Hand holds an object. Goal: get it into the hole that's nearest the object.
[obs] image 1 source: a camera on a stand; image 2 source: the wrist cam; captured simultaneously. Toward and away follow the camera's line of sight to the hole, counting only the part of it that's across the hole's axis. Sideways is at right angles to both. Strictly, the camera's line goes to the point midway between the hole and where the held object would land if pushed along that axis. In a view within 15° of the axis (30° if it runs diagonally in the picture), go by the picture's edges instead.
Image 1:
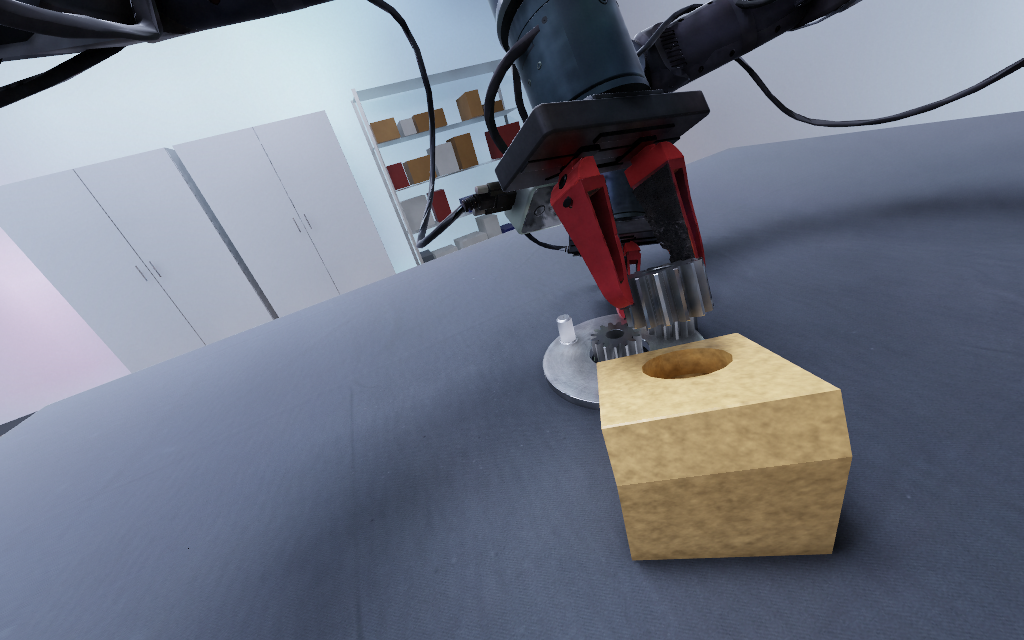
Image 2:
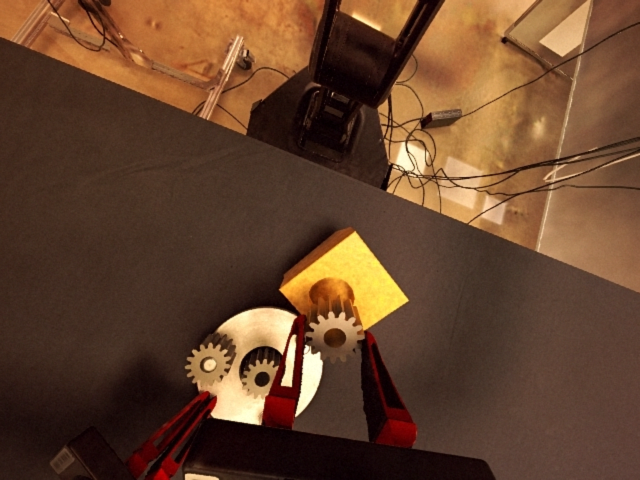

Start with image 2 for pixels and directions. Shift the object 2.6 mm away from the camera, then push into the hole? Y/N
No. That move goes the wrong way. Shift the object 2.6 mm towards the camera. Then slide it straight in.
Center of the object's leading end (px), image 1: (668, 316)
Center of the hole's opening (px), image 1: (684, 362)
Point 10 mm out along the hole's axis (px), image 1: (680, 344)
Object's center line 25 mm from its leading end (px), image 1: (657, 269)
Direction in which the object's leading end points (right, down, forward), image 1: [0.29, 0.95, 0.12]
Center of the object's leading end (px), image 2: (333, 317)
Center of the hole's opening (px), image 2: (331, 299)
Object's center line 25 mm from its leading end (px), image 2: (334, 337)
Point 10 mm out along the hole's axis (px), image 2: (331, 304)
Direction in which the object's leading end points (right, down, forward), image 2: [0.01, -0.22, 0.98]
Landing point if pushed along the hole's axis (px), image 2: (331, 301)
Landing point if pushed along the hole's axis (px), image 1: (679, 362)
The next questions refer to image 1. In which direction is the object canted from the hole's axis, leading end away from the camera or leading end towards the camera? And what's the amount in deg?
0°
